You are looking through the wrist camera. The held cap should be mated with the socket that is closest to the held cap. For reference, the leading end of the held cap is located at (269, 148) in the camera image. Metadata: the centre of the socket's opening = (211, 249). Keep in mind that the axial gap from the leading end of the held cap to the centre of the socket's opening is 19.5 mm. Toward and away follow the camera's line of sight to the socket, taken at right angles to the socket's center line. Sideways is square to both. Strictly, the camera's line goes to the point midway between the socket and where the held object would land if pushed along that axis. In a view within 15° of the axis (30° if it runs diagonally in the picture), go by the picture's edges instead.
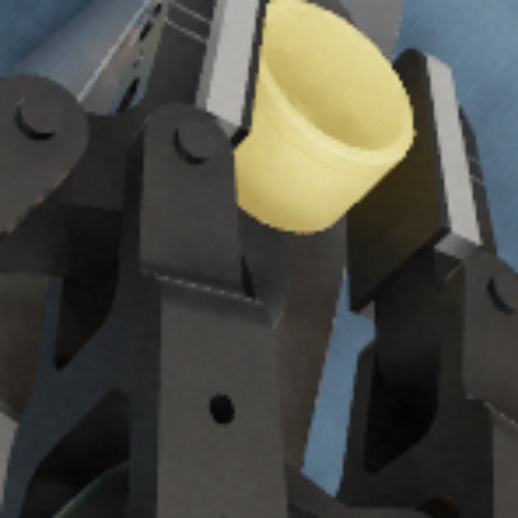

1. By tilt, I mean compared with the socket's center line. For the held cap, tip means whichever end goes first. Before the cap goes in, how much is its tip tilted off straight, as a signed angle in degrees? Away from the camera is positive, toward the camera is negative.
-3°
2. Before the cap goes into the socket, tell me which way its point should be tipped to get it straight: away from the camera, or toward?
Away
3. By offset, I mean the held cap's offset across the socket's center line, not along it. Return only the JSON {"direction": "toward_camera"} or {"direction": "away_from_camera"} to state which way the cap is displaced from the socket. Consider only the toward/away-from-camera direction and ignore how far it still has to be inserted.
{"direction": "away_from_camera"}
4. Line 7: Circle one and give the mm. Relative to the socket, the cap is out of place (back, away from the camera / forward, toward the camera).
Back, away from the camera, 4.7 mm
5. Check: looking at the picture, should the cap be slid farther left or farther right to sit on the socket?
Farther right
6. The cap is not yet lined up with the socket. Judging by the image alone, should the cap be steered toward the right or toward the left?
Toward the right
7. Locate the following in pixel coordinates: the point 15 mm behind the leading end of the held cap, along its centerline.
(321, 90)
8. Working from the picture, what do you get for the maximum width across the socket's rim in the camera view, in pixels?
198 px
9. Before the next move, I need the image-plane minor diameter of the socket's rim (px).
150 px
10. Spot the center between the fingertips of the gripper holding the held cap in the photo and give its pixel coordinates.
(308, 67)
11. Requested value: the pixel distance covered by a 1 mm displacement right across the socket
6.3
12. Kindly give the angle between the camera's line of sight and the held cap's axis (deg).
51 degrees
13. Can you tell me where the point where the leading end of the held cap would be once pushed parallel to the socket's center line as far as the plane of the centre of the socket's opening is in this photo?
(208, 212)
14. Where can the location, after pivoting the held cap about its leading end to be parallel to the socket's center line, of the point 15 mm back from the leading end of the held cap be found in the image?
(321, 95)
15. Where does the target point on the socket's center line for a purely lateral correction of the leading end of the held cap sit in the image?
(274, 186)
